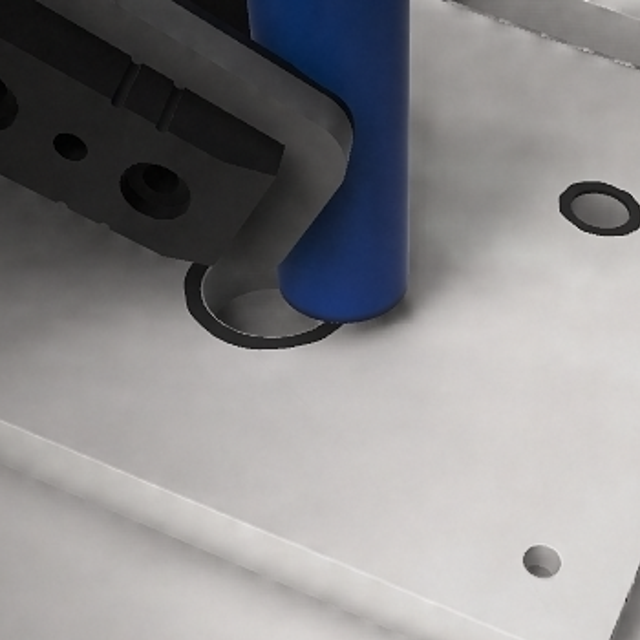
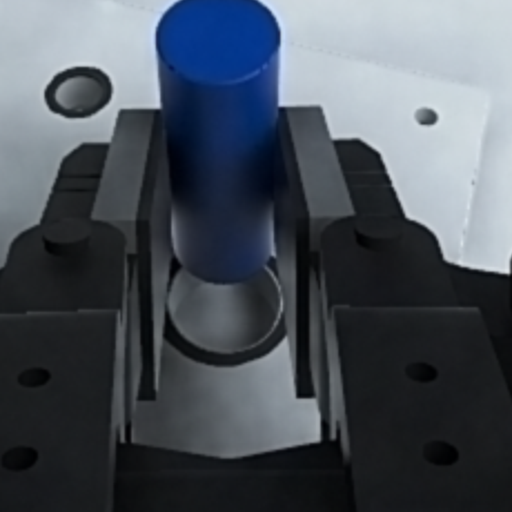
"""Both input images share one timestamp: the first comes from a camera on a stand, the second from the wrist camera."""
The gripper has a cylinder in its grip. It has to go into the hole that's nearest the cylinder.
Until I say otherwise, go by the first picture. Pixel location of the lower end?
(344, 282)

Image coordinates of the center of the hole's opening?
(272, 287)

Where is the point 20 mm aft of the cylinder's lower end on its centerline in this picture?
(337, 146)

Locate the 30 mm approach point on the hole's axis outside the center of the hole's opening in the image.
(264, 77)

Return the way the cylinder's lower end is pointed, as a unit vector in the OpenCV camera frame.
[-0.10, 0.66, 0.75]

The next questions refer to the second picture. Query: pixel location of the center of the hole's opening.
(224, 299)

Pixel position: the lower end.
(223, 239)

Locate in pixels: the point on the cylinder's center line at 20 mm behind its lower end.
(221, 165)

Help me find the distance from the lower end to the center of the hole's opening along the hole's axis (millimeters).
2.6

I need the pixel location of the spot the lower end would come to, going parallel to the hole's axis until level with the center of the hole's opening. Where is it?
(223, 248)

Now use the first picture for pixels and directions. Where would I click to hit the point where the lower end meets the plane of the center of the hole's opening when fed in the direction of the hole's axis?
(343, 297)

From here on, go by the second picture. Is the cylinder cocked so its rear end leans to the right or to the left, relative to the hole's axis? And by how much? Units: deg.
1 degree left

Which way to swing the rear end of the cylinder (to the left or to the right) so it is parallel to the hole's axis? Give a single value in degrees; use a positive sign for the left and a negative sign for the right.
-1

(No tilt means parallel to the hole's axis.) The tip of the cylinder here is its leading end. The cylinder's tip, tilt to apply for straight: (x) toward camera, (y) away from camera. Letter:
x

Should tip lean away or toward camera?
toward

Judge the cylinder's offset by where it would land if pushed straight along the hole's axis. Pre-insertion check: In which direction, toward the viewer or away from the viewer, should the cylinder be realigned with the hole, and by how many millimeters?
Toward the viewer, 8.9 mm

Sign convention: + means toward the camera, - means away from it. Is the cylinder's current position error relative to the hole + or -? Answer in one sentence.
The error is -.

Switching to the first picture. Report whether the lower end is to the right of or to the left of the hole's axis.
Right

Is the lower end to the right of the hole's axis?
Yes
